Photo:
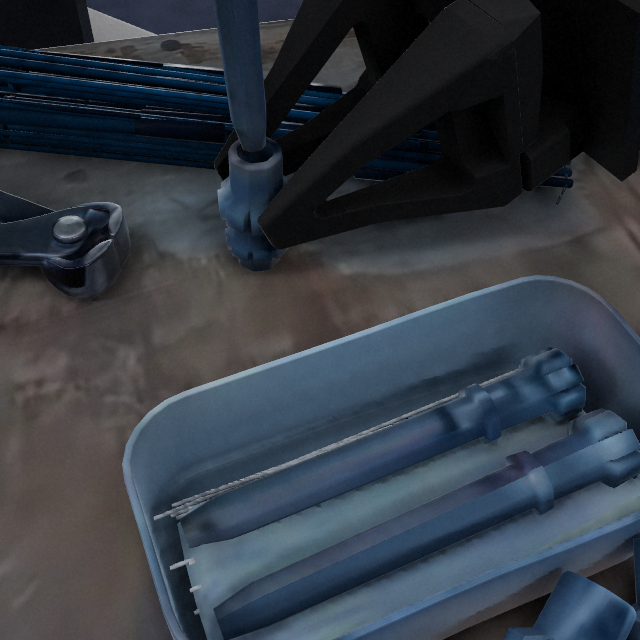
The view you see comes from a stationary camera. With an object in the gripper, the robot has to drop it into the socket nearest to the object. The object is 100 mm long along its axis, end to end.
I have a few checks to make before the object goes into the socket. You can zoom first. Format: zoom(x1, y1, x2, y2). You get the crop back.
zoom(180, 0, 350, 170)
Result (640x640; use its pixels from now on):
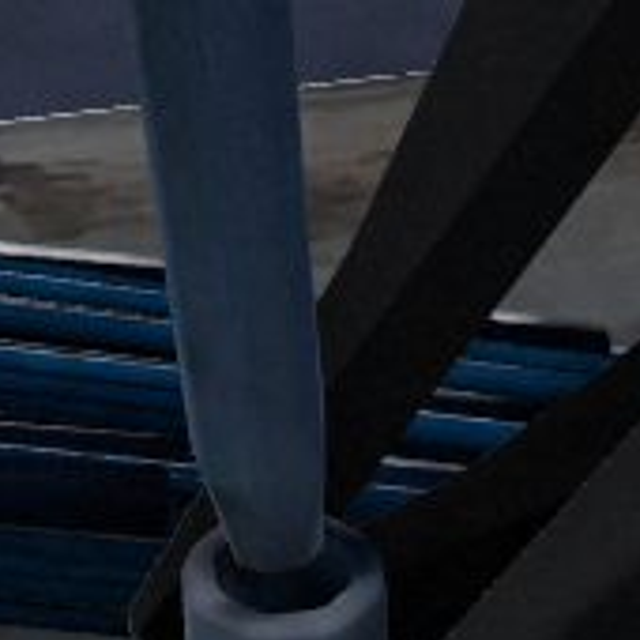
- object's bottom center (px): [276, 543]
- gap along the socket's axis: 2.2 mm
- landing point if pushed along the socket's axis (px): [277, 567]
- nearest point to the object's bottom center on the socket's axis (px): [283, 544]
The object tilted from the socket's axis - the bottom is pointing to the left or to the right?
right
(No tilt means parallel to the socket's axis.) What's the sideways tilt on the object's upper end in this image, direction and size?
Left, 4°
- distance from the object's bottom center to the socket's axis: 0.5 mm
